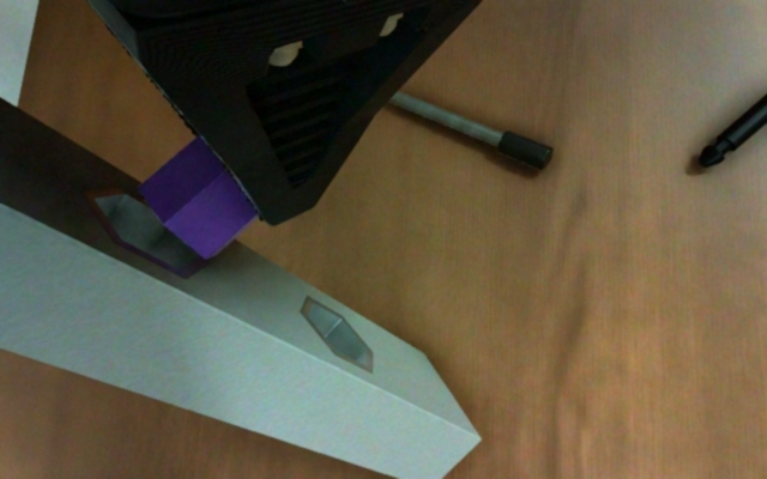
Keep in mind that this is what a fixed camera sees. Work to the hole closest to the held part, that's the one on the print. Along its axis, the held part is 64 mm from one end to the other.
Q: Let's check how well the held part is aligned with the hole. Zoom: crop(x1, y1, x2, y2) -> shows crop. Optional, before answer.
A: crop(20, 140, 270, 390)
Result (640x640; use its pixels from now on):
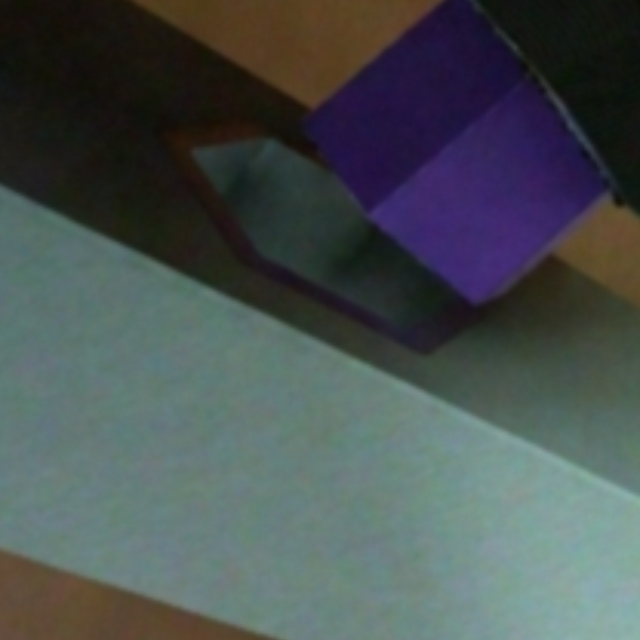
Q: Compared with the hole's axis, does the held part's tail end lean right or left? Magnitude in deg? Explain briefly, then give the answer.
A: Leading end at [406, 214]
10 mm back along its center line: [478, 152]
If it were straight, that would be at [465, 145]
The difference has a component of 13.9 px right
At about 9.92 px/mm, that's 13.9 / 9.92 = 1.4 mm
Its tail end leans asin(1.4 / 10) = 8° that way, so its leading end points left
=> 8° right
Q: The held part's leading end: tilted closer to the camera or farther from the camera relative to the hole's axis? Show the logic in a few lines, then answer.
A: If it were straight, the held part would be seen about 70° from end-on
It's seen about 79° from end-on
Its tail end leans 79 - 70 = 9° farther from the camera, so its leading end points closer to the camera
=> closer
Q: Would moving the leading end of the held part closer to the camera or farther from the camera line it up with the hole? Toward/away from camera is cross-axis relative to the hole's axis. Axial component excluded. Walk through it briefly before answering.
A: Leading end at [406, 214], hole at [335, 229]
Gap along the axis ≈ 4.0 mm
Pushed straight in, it lands at [382, 242]
Its miss has a component of 17.1 px farther from the camera
Scale that way ≈ 3.7 px/mm
Offset = 17.1 / 3.7 = 4.6 mm
=> closer
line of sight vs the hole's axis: 68°
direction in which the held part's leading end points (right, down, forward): [-0.74, 0.67, -0.08]
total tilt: 12°
